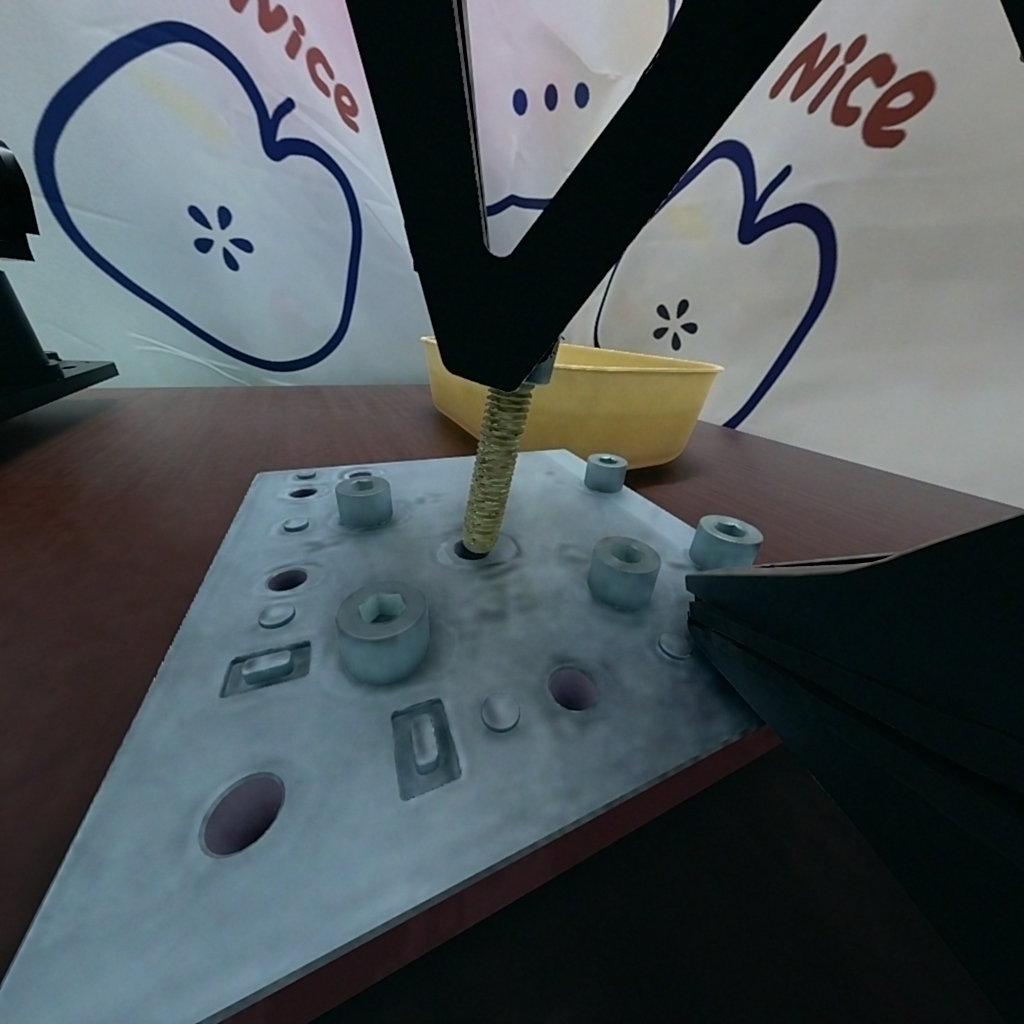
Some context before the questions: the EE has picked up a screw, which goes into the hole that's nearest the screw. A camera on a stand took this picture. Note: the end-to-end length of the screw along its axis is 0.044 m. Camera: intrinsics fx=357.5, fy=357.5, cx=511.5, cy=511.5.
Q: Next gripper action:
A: Tilt the screw's rear end 9 deg left, pivoting on its lower end. Shift the screw 1.3 mm left and 2.3 mm away from the camera. Then slide it straight in.
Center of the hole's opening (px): [472, 548]
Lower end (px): [478, 545]
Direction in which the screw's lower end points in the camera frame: [-0.22, 0.86, 0.46]
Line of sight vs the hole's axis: 56 deg
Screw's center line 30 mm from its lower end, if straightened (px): [481, 404]
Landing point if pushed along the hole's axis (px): [478, 554]
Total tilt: 9 deg
